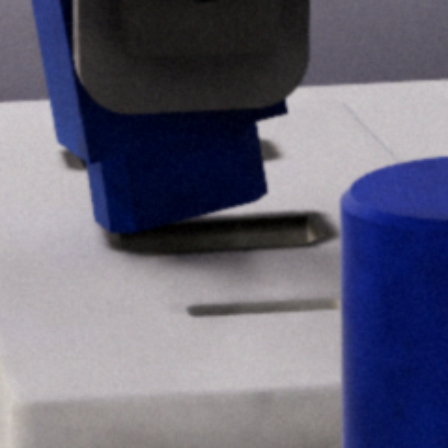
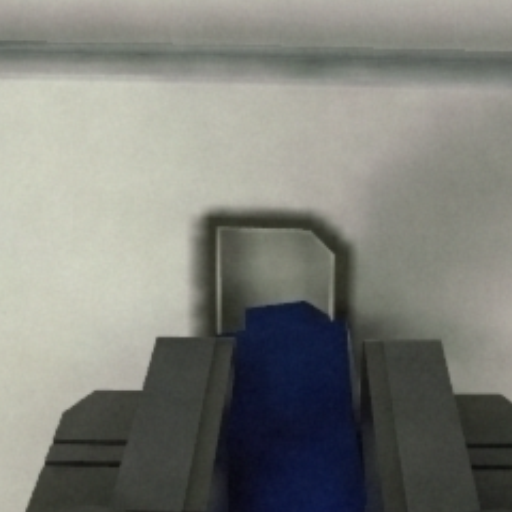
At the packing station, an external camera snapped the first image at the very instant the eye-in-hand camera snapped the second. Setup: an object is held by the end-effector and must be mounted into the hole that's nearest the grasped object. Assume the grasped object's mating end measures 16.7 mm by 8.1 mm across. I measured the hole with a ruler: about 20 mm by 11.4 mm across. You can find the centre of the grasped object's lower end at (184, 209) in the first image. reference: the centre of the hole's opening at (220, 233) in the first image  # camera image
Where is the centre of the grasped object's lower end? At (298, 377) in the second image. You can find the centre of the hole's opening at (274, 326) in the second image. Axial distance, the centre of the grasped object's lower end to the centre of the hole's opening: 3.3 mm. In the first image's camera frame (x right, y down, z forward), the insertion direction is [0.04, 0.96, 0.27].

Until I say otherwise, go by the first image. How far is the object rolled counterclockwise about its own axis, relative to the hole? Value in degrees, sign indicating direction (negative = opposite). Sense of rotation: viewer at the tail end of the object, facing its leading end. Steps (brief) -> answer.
Across its leading end, its midline runs from (105, 229) to (262, 190)
Matched to the hole, that would run from (102, 226) to (266, 193)
So it's rolled about 10° counterclockwise
So: 10
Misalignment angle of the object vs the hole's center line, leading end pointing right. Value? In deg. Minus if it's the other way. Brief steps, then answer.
Leading end at (184, 209)
10 mm back along its center line: (167, 114)
If it were straight, that would be at (182, 111)
The difference has a component of 14.9 px left
At about 10.13 px/mm, that's 14.9 / 10.13 = 1.5 mm
Its tail end leans asin(1.5 / 10) = 9° that way, so its leading end points right
So: 9
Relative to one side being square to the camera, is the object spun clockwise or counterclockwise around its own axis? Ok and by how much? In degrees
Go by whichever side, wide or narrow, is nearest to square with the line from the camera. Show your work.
Across its leading end, its midline runs from (105, 229) to (262, 190)
Square to the camera, that would run from (102, 224) to (267, 195)
So it's rolled about 15° counterclockwise
So: counterclockwise, 15°
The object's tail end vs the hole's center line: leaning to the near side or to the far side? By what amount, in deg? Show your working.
Leading end at (184, 209)
10 mm back along its center line: (167, 114)
If it were straight, that would be at (182, 111)
The difference has a component of 0.7 px to the near side
At about 2.1 px/mm, that's 0.7 / 2.1 = 0.3 mm
Its tail end leans asin(0.3 / 10) = 2° that way, so its leading end points to the far side
So: near side, 2°
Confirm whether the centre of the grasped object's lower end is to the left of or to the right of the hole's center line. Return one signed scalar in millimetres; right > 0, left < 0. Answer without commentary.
-3.5
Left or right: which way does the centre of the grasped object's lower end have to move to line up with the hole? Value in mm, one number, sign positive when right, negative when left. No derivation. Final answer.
3.5
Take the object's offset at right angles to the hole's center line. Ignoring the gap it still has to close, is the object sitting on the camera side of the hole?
Yes
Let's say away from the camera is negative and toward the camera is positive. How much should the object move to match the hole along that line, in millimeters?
-3.0 mm
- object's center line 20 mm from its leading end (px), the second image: (300, 496)
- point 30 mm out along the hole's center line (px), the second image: (268, 456)
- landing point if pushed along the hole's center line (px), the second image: (299, 364)
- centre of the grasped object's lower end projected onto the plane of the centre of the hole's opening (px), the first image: (184, 241)
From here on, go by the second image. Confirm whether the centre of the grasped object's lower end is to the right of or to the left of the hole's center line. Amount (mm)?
right, 2.5 mm
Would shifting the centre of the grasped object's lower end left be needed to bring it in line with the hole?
yes
